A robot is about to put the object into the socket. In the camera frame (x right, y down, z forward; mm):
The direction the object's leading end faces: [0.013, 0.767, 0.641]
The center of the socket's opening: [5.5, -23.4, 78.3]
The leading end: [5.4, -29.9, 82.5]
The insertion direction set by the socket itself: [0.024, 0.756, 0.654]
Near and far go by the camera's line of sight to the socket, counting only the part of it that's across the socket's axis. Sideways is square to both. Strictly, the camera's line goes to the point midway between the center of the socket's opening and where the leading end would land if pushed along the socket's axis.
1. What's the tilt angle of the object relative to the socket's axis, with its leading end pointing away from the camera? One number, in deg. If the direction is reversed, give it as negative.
-1

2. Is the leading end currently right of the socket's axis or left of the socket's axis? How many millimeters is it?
0.4 mm left

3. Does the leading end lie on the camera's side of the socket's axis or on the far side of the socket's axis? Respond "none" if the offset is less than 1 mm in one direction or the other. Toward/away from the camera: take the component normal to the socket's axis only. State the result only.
far side
